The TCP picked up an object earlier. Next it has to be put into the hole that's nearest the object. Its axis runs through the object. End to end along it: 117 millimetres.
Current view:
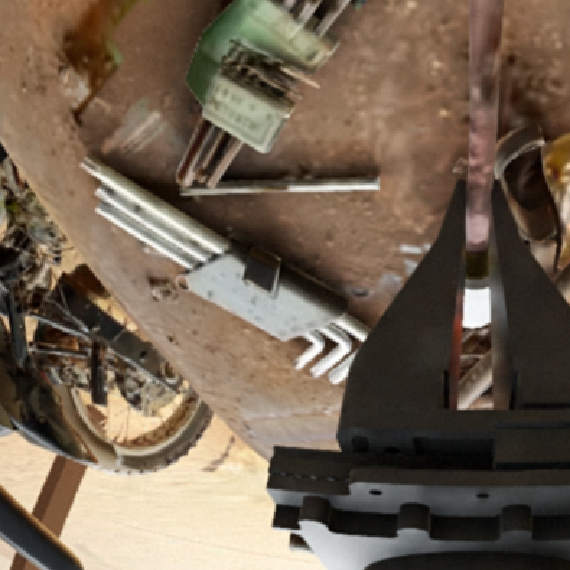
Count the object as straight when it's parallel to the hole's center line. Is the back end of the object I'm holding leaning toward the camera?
No.

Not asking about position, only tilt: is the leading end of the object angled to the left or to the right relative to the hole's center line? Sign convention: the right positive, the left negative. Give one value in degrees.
0

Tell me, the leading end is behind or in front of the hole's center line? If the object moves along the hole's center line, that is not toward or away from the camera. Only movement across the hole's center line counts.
Behind

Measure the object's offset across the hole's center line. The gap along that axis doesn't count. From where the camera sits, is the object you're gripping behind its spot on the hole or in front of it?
Behind

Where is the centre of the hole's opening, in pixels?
(474, 259)

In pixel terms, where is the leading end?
(475, 244)

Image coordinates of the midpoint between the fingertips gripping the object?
(479, 195)

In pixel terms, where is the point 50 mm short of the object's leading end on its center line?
(480, 154)

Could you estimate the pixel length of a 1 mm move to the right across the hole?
2.9

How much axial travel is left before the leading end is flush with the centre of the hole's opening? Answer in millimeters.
2 mm

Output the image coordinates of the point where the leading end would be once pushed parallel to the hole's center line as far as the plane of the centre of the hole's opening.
(475, 246)
